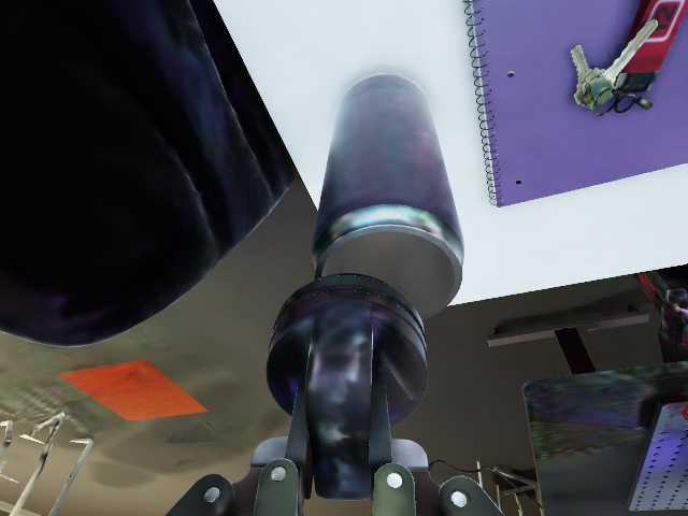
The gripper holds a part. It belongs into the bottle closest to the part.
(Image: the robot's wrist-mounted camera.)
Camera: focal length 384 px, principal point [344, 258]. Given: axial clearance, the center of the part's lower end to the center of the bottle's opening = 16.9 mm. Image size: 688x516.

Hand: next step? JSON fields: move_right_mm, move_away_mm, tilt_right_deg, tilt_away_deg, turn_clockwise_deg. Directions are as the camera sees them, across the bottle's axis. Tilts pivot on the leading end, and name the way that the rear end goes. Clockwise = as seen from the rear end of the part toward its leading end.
{"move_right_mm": 19.6, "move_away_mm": -18.8, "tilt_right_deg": -1, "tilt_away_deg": 15, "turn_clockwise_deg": 0}
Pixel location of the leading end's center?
[349, 328]
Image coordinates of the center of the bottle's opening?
[387, 282]
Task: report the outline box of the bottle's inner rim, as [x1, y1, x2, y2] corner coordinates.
[321, 231, 455, 322]
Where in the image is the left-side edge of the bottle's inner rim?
[321, 280]
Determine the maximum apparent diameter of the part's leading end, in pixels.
130
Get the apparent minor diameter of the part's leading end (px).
102
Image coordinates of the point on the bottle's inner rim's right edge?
[454, 284]
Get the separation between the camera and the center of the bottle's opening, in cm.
20.5 cm
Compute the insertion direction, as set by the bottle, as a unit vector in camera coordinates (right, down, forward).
[0.06, -0.68, 0.73]
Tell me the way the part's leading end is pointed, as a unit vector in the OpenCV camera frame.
[0.06, -0.48, 0.88]
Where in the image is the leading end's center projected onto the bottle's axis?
[387, 307]
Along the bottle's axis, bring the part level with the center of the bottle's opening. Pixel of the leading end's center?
[350, 304]
